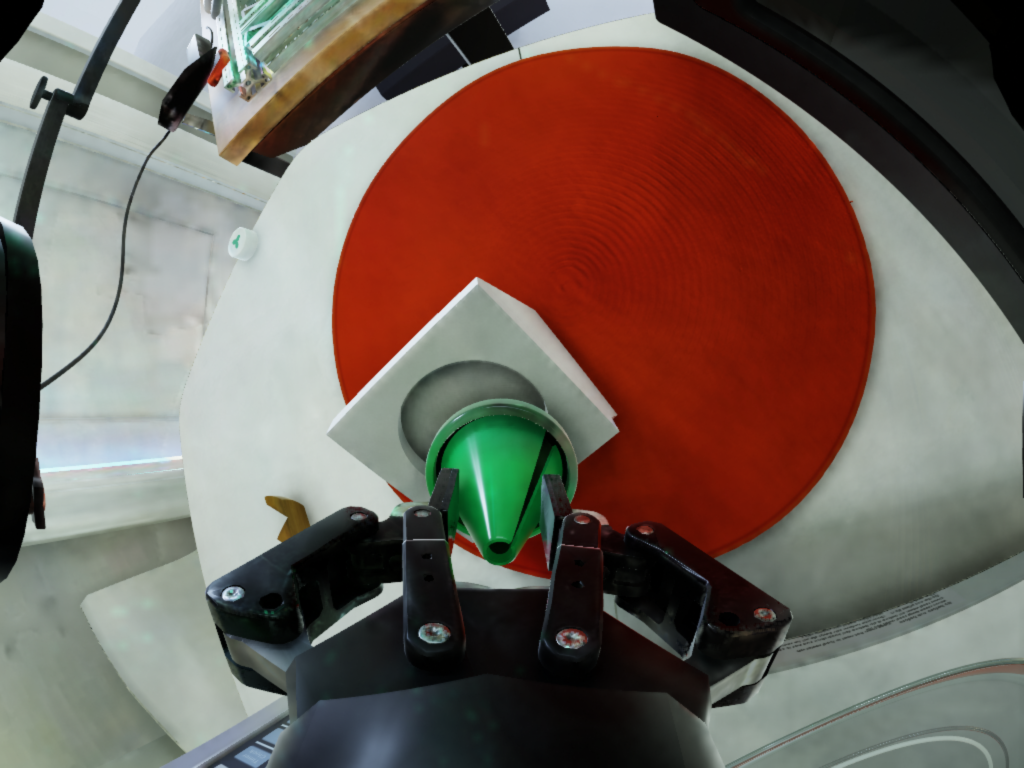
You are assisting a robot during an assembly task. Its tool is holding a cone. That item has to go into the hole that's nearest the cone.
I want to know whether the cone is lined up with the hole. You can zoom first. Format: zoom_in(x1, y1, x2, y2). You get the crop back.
zoom_in(270, 280, 710, 720)
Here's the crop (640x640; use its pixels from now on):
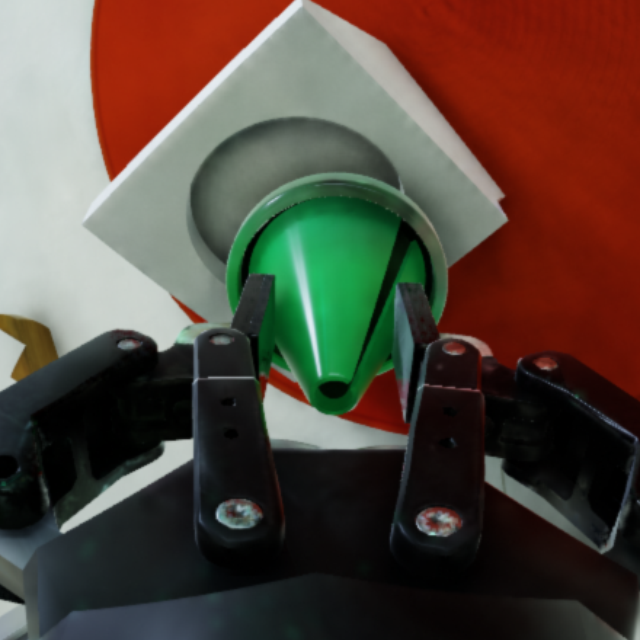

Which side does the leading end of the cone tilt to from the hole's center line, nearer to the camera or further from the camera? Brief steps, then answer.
If it were straight, the cone would be seen about 36° from end-on
It's seen about 24° from end-on
Its back end leans 36 - 24 = 12° nearer to the camera, so its leading end points further from the camera
Final answer: Further

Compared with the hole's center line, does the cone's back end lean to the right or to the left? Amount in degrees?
4° left

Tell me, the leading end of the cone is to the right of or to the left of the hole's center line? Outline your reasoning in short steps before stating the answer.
Leading end at (337, 276), hole at (296, 219)
Gap along the axis ≈ 8.7 mm
Pushed straight in, it lands at (335, 260)
Its miss has a component of 34.4 px to the right
Scale that way ≈ 3.05 px/mm
Offset = 34.4 / 3.05 = 11.3 mm
Final answer: Right

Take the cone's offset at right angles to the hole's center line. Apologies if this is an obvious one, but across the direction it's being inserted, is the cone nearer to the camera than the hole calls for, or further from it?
further

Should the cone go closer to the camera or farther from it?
Closer

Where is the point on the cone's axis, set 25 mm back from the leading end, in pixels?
(336, 311)

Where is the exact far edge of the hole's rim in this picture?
(306, 305)

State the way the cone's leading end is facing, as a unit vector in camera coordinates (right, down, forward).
[-0.01, -0.23, 0.97]

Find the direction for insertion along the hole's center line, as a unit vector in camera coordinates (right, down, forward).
[-0.10, -0.42, 0.90]
